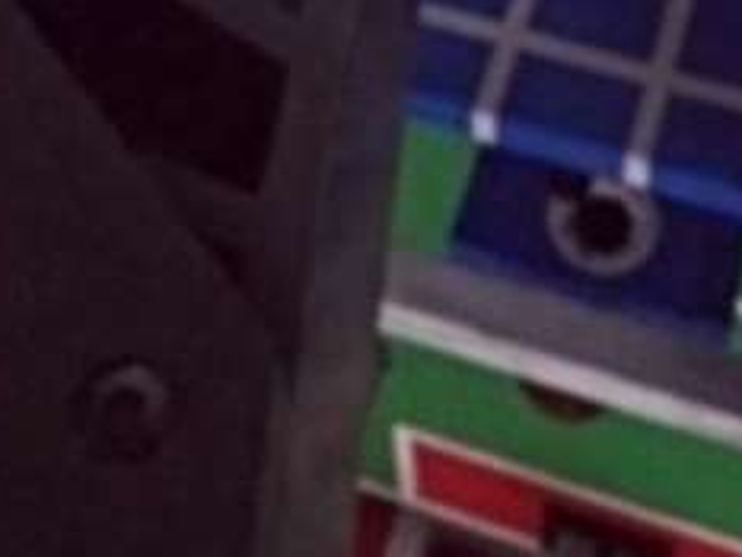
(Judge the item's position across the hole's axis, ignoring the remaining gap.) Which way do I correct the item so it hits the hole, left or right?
right
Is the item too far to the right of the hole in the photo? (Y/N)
N
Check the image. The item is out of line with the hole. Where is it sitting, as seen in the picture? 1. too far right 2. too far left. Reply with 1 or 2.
2
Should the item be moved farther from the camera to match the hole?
Yes
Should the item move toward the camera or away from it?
away
